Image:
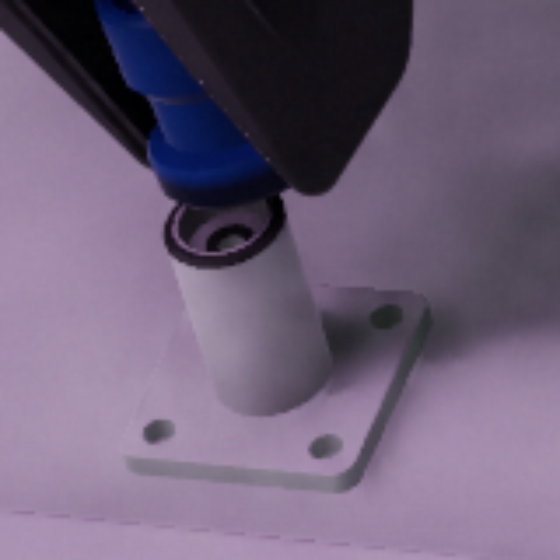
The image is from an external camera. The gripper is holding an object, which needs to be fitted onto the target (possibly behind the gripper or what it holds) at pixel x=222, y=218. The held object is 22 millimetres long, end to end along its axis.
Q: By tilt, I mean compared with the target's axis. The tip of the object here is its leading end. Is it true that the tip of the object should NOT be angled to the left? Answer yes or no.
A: no
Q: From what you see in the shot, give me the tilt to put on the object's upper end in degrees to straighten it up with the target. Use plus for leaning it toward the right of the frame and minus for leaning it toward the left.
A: 4°
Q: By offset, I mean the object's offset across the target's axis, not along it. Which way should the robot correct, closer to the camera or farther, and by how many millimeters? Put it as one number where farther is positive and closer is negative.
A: -2.2 mm
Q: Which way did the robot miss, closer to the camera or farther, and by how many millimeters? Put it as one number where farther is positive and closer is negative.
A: +2.2 mm
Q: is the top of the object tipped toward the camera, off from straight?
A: no
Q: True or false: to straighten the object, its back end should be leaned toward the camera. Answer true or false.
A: true
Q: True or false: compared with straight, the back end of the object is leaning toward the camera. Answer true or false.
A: false
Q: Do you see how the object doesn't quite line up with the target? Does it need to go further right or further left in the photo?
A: It needs to go further left.
